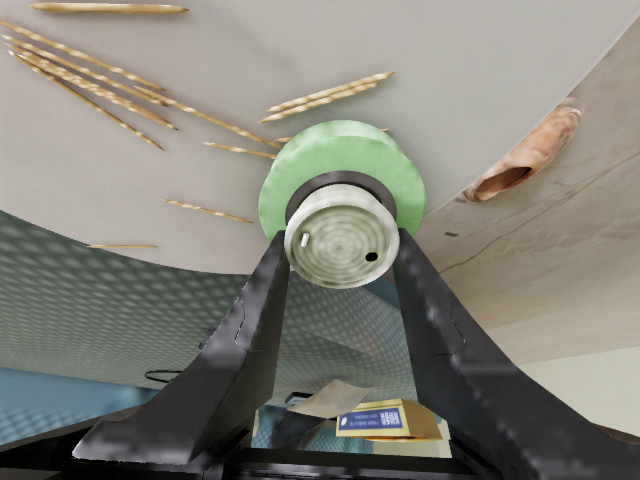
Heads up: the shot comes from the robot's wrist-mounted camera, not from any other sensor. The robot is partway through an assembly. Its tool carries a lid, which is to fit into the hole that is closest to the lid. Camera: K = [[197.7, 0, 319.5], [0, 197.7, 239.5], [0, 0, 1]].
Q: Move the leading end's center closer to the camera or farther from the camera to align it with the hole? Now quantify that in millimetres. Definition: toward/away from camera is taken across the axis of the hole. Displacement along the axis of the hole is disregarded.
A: farther, 4.5 mm
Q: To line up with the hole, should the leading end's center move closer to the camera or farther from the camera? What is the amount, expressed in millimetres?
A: farther, 4.5 mm
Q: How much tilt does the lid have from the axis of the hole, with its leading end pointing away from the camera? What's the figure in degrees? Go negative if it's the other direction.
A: 9
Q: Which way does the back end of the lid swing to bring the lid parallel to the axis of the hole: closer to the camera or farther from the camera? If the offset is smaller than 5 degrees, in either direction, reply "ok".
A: farther
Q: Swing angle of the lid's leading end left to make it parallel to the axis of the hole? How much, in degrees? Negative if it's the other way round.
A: 0
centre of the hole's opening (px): x=339, y=223
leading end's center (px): x=339, y=227
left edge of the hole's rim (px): x=295, y=227
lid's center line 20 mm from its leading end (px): x=340, y=251
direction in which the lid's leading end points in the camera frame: [0.04, -0.57, 0.82]
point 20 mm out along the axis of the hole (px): x=342, y=248
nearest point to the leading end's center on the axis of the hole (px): x=340, y=233
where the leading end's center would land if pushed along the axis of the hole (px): x=338, y=217
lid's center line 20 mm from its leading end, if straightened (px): x=341, y=256
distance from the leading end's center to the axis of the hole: 4.5 mm
